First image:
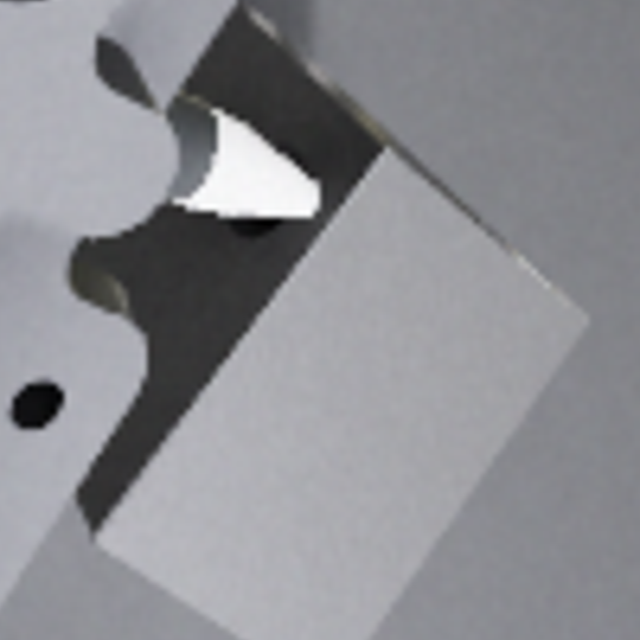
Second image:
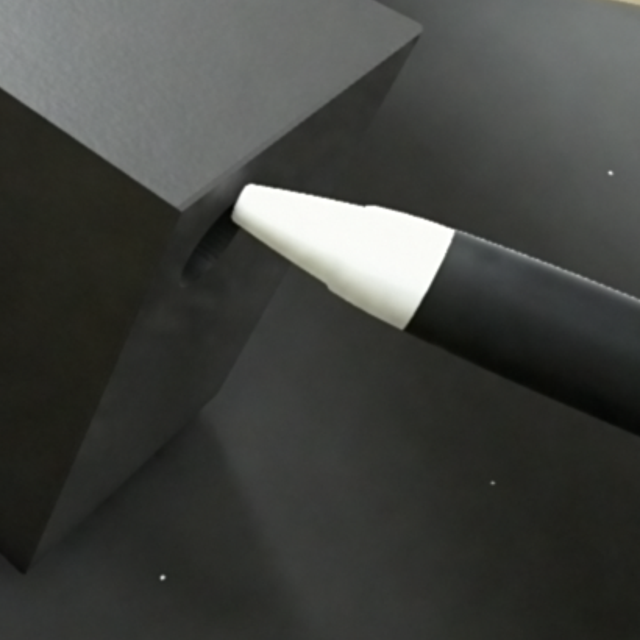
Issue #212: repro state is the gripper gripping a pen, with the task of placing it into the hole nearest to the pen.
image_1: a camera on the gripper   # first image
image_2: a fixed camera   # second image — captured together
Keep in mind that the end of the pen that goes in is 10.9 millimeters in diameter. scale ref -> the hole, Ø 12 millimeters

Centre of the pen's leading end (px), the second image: [239, 201]
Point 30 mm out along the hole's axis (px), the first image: [95, 51]
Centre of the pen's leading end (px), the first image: [308, 200]
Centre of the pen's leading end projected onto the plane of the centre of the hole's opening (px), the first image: [315, 206]
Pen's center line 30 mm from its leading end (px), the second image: [562, 336]
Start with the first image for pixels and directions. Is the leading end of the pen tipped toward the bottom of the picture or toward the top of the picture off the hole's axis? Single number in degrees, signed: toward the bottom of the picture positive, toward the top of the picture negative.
-13
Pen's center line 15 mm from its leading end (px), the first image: [210, 160]
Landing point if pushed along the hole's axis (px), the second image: [227, 194]
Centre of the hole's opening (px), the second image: [215, 242]
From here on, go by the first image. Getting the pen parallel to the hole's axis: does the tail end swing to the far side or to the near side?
Far side
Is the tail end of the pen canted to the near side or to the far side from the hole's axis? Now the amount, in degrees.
Near side, 3°
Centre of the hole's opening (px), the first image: [265, 189]
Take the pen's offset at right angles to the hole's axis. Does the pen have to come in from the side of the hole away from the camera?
No
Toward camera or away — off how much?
9.3 mm toward the camera.
